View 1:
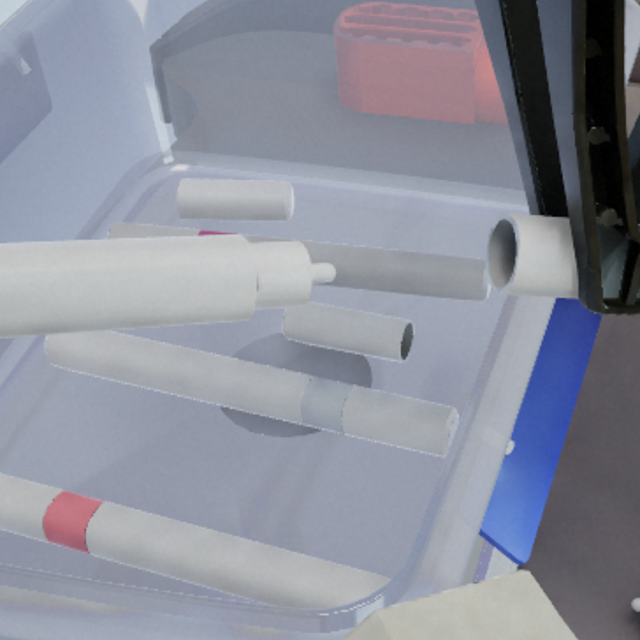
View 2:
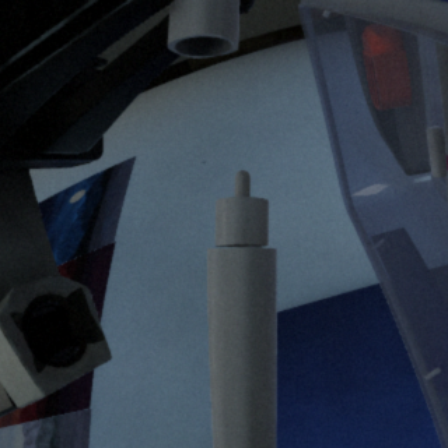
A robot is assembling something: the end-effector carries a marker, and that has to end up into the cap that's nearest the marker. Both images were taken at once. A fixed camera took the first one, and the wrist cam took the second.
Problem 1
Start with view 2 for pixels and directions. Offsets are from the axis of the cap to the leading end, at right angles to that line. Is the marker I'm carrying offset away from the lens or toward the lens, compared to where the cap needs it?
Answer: It's offset away from the lens.
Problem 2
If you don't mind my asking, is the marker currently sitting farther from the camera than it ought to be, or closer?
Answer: farther
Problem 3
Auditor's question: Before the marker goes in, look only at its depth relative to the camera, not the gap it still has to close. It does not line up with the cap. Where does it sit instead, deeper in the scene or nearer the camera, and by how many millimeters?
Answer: Deeper in the scene, 2 mm
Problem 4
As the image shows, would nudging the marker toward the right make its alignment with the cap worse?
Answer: Yes
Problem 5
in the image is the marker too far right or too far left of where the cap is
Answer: too far right
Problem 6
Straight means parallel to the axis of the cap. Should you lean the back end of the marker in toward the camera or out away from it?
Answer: away
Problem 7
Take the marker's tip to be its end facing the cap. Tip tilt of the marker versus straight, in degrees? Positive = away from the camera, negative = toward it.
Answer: +10°
